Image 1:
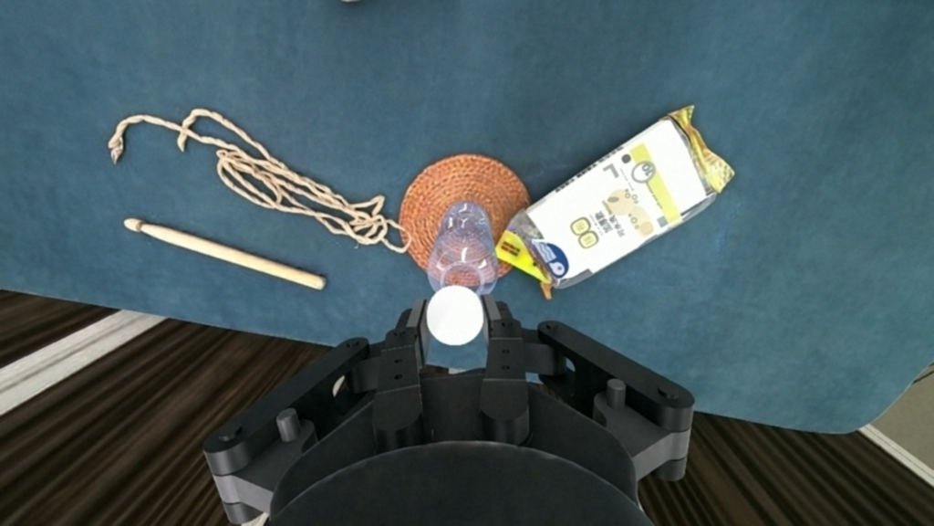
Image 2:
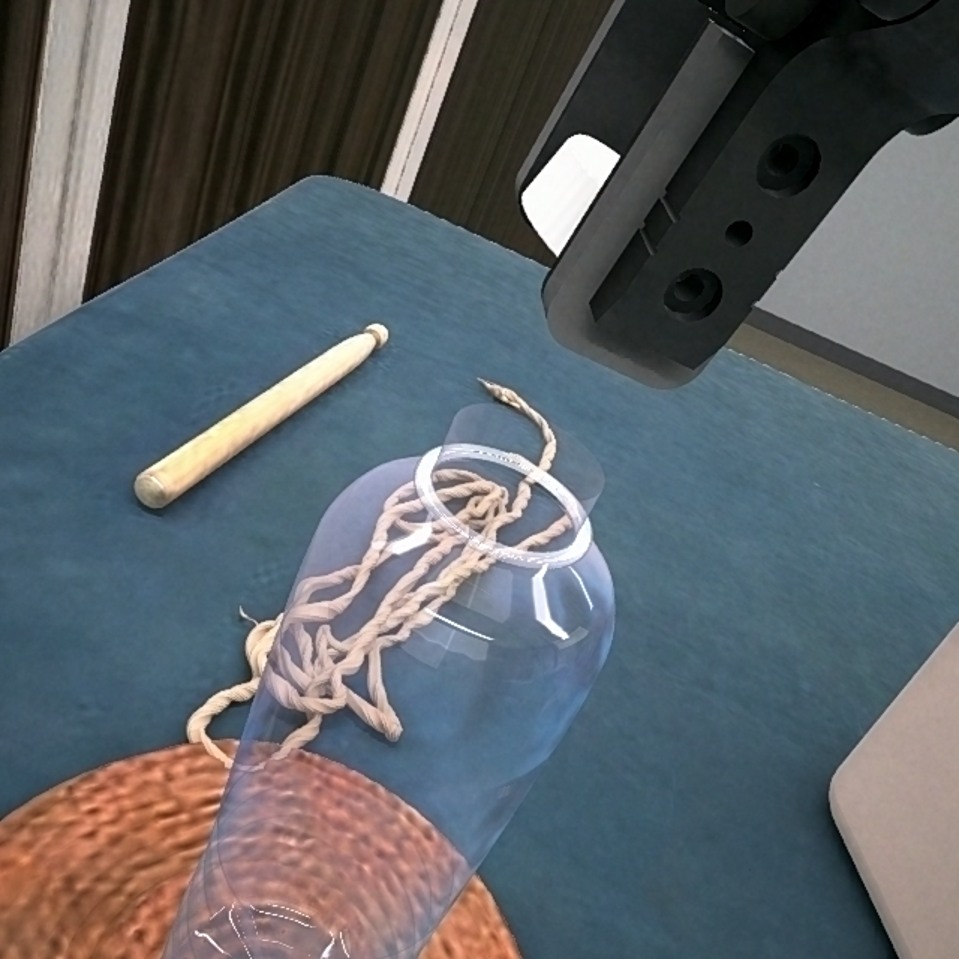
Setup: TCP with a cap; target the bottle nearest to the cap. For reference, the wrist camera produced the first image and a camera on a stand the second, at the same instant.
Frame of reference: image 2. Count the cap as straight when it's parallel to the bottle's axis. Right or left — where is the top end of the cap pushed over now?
It is pushed over to the right.
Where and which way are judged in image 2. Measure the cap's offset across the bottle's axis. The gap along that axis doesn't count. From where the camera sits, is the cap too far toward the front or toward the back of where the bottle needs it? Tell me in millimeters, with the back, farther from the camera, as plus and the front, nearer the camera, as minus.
+2.4 mm
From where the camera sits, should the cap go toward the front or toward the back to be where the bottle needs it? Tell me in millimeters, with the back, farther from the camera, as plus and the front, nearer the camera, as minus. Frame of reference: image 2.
-2.4 mm
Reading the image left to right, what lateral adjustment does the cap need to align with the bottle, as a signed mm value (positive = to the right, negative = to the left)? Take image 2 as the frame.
+1.4 mm
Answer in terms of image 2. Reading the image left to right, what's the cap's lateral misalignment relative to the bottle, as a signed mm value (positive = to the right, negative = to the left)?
-1.4 mm
